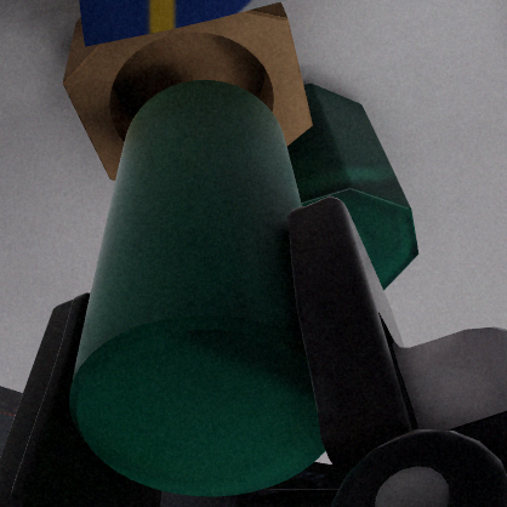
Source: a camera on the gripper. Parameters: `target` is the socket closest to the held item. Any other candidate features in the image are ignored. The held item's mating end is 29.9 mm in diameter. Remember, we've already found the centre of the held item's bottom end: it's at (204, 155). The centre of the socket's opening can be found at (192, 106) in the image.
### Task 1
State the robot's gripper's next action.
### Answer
Tilt the held item's tail end 4° to the right and 12° away from the viewer, pivoting on its leading end. Move the held item 1.4 mm to the left and 3.4 mm toward the viewer. Then slide it straight in.
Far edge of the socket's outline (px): (199, 170)
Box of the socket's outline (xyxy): [109, 31, 273, 170]
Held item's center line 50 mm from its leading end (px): (194, 349)
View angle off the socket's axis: 34°
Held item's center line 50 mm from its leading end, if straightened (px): (232, 400)
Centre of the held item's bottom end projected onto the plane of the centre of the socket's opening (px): (200, 119)
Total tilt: 13°
